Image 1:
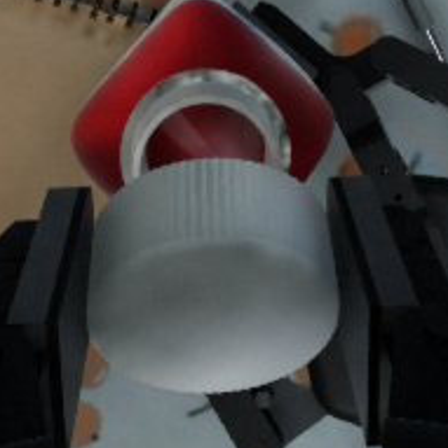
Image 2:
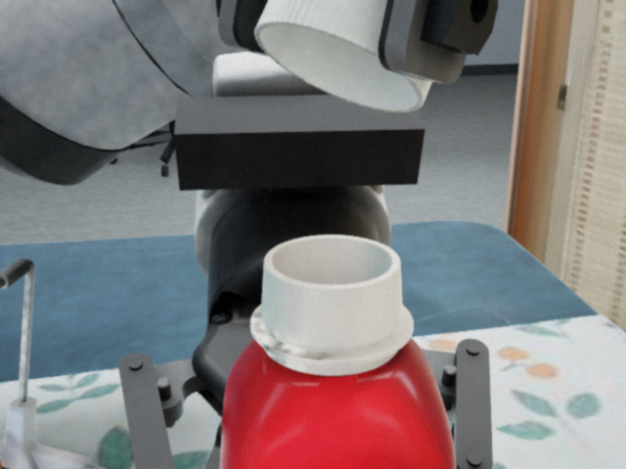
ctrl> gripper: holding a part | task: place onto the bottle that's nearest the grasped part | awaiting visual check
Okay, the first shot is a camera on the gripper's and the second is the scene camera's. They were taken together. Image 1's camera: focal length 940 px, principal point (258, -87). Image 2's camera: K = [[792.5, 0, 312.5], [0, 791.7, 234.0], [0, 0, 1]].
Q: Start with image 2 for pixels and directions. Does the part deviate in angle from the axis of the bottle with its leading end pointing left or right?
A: Left

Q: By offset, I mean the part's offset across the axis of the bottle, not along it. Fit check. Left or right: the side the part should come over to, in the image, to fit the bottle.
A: Left

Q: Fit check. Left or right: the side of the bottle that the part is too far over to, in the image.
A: Right

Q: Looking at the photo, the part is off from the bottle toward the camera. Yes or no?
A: No

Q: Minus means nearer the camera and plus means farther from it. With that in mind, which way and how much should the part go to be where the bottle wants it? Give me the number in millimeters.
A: -1 mm

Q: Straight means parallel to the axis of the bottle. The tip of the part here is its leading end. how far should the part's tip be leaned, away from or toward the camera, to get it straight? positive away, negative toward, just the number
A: +27.8°

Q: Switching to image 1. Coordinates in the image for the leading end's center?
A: (211, 238)

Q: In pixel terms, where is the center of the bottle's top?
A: (206, 170)

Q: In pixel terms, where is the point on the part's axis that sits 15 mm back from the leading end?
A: (213, 316)

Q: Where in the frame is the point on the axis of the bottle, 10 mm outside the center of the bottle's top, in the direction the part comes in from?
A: (207, 180)

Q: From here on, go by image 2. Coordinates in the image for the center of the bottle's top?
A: (332, 258)

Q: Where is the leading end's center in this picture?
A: (337, 70)

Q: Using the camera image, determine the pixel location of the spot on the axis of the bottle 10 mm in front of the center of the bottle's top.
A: (332, 219)

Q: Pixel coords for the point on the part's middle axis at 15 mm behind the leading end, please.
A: (363, 11)

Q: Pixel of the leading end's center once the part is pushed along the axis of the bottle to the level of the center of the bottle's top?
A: (336, 256)

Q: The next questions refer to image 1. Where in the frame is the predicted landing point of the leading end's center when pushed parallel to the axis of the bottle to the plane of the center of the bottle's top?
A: (207, 177)
